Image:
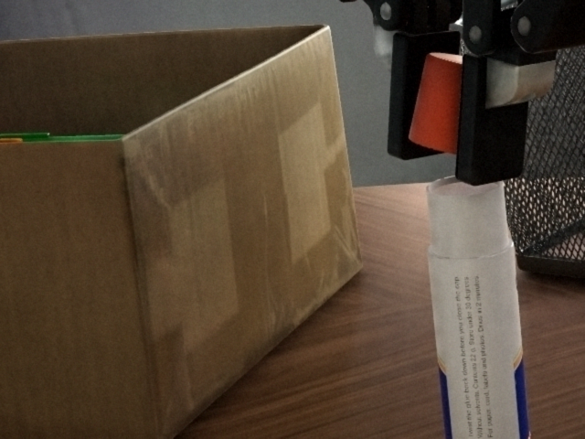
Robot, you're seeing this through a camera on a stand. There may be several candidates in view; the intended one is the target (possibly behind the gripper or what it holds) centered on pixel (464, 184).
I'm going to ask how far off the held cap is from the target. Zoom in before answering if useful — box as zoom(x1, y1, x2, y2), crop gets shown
zoom(370, 100, 540, 270)
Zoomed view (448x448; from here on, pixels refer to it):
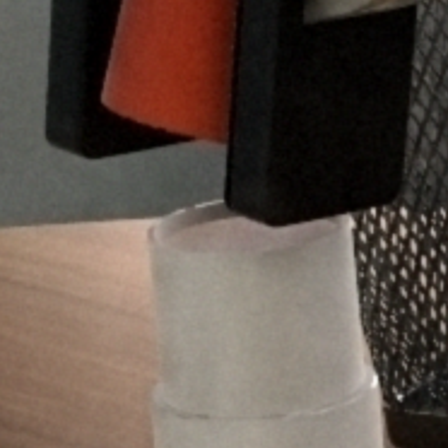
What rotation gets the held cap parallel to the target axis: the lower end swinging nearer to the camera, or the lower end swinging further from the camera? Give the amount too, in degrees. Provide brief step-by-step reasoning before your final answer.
If it were straight, the held cap would be seen about 76° from end-on
It's seen about 82° from end-on
Its rear end leans 82 - 76 = 6° further from the camera, so its lower end points nearer to the camera
Final answer: further, 6°
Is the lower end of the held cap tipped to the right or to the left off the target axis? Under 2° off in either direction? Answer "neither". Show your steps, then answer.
Lower end at (216, 125)
10 mm back along its center line: (234, 39)
If it were straight, that would be at (208, 39)
The difference has a component of 26.4 px to the right
At about 8.94 px/mm, that's 26.4 / 8.94 = 3.0 mm
Its rear end leans asin(3.0 / 10) = 17° that way, so its lower end points to the left
Final answer: left
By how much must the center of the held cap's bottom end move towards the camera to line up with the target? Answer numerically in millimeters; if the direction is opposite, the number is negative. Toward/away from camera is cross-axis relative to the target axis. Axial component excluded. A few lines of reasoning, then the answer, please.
Lower end at (216, 125), target at (248, 223)
Gap along the axis ≈ 11.4 mm
Pushed straight on, it lands at (225, 222)
Its miss has a component of 3.2 px further from the camera
Scale that way ≈ 2.37 px/mm
Offset = 3.2 / 2.37 = 1.4 mm
Final answer: +1.4
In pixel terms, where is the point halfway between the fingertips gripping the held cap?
(219, 173)
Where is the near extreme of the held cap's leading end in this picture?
(221, 144)
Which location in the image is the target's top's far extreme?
(246, 197)
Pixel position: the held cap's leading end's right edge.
(332, 149)
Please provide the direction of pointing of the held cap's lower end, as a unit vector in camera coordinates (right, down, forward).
[-0.19, 0.96, 0.20]
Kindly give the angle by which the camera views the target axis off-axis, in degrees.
74°
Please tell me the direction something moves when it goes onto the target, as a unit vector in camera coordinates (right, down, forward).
[0.11, 0.95, 0.28]
